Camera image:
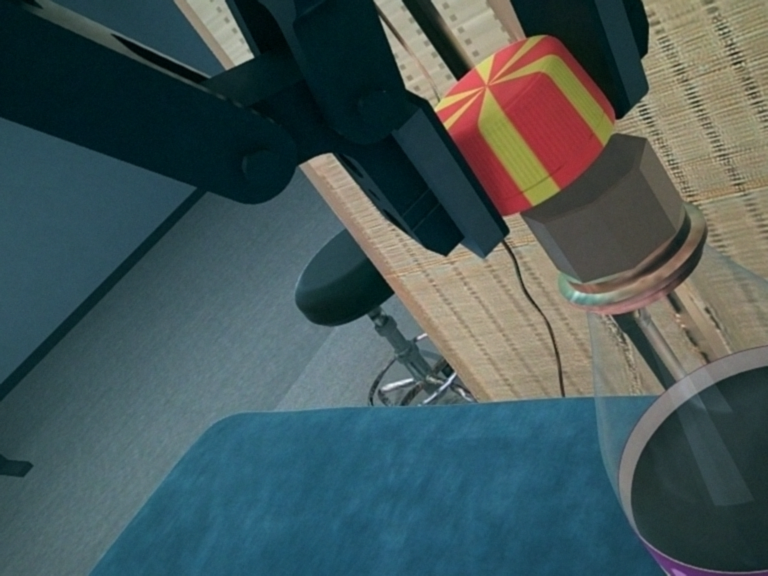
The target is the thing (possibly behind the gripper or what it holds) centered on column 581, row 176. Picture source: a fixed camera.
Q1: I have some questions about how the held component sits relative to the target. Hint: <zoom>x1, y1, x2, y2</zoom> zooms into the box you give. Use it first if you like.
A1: <zoom>430, 0, 740, 310</zoom>
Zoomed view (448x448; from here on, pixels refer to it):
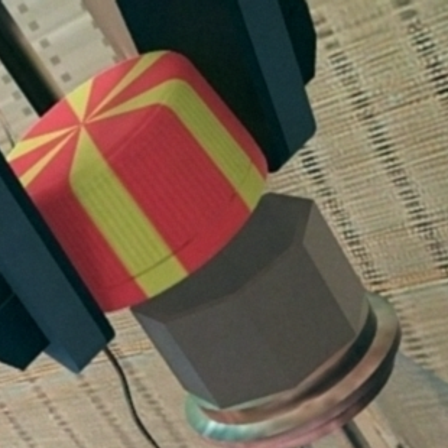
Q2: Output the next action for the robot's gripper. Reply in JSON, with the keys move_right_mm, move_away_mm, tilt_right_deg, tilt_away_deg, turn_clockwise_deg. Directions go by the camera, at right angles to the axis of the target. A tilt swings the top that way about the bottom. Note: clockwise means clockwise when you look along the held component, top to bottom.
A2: {"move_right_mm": 4.6, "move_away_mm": -6.2, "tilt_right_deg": 3, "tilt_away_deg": 4, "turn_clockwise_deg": 0}
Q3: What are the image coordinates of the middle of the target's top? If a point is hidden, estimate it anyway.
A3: (219, 255)
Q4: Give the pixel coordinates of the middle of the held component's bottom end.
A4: (159, 228)
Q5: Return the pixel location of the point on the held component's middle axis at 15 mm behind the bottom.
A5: (95, 142)
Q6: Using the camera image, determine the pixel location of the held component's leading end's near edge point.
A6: (188, 277)
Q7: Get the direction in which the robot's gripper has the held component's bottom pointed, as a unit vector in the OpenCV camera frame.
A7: [0.62, 0.66, 0.43]
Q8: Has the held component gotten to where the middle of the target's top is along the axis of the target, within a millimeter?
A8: No
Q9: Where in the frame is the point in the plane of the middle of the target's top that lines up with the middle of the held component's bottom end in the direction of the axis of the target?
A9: (178, 258)
